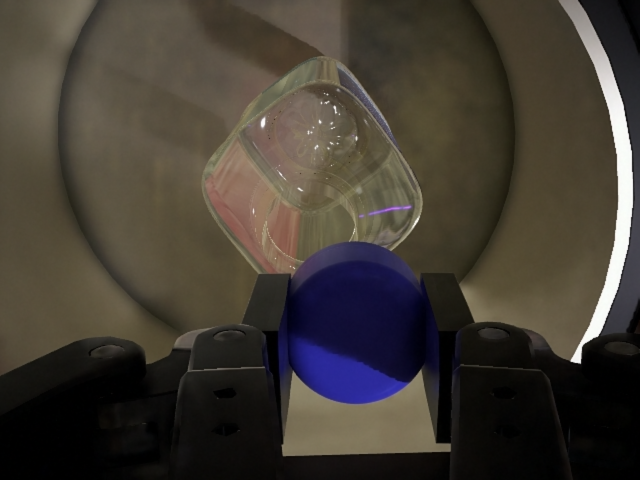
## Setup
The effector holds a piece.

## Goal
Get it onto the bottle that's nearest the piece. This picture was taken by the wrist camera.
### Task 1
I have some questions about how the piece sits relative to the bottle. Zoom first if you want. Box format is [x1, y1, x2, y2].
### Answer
[180, 100, 500, 420]
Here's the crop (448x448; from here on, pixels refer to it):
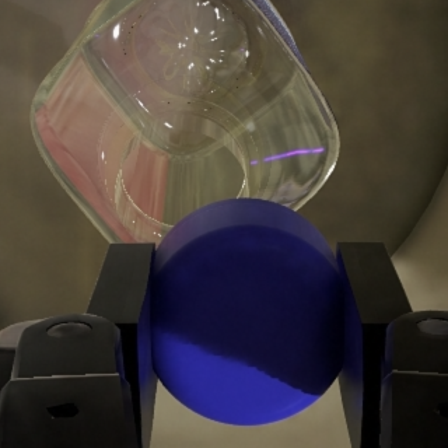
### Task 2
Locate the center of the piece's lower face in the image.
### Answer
[243, 292]
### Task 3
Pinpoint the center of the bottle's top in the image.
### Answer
[181, 195]
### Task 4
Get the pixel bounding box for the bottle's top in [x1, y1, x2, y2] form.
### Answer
[114, 130, 248, 258]
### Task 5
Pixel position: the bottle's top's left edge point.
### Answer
[114, 197]
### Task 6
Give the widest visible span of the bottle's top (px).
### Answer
135
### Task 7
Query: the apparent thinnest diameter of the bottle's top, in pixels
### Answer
127
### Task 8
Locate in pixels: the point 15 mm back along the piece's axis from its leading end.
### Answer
[247, 324]
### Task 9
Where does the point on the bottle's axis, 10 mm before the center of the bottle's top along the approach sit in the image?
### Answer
[180, 212]
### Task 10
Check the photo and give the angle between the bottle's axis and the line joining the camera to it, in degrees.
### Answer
18
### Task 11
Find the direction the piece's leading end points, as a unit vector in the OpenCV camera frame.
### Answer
[0.01, -0.22, 0.97]
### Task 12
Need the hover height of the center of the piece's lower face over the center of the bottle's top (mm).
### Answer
35
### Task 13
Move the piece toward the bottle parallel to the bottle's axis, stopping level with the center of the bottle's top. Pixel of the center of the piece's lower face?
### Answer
[236, 221]
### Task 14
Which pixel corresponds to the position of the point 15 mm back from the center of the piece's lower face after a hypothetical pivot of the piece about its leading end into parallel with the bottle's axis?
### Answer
[247, 332]
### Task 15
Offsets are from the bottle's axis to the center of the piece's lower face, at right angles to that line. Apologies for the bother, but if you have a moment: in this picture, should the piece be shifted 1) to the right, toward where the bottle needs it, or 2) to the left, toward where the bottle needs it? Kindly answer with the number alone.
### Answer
2
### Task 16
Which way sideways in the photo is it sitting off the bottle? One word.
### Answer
right
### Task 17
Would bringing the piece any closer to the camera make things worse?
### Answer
No
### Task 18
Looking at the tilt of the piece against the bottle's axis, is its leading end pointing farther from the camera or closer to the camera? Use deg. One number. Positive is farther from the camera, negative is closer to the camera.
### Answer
+5
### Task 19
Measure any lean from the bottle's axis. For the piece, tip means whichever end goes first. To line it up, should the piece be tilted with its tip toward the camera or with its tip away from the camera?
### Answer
Tilt it 5° with its tip toward the camera.
